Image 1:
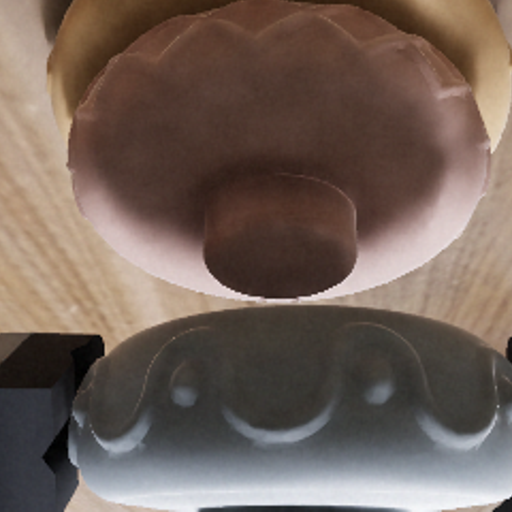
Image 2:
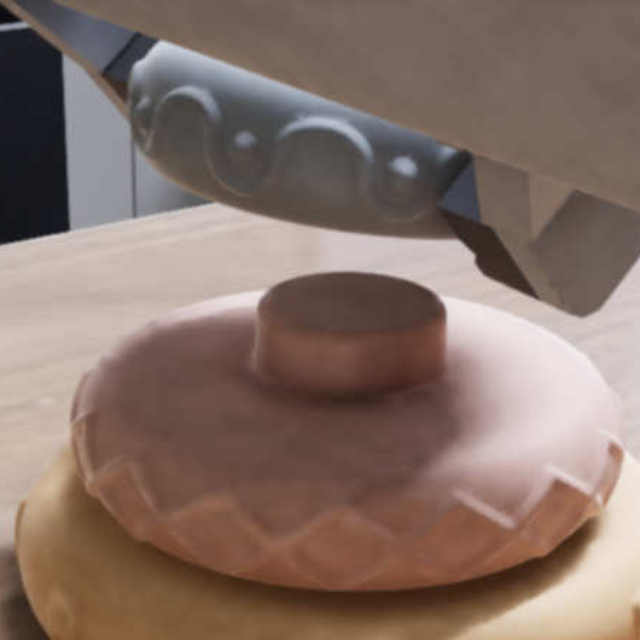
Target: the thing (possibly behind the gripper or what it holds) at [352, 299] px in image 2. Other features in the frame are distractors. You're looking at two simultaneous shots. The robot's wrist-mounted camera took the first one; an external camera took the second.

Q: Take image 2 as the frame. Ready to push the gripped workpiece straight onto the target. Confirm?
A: No. Swing the gripped workpiece's tail end 6° to the left and 4° nearer to the camera, pivoting on its leading end. Move the gripped workpiece 3.7 mm nearer to the camera. Then guide it straight on.
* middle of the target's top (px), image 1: [280, 266]
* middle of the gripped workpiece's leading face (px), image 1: [302, 360]
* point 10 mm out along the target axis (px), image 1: [280, 326]
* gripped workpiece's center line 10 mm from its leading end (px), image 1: [303, 438]
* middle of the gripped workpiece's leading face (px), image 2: [351, 188]
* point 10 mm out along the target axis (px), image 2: [354, 228]
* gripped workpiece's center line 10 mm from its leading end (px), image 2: [361, 114]
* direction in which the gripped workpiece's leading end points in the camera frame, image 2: [-0.14, 0.93, 0.34]
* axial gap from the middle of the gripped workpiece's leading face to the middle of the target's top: 14.4 mm
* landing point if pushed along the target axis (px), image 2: [348, 290]
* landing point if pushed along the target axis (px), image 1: [299, 271]
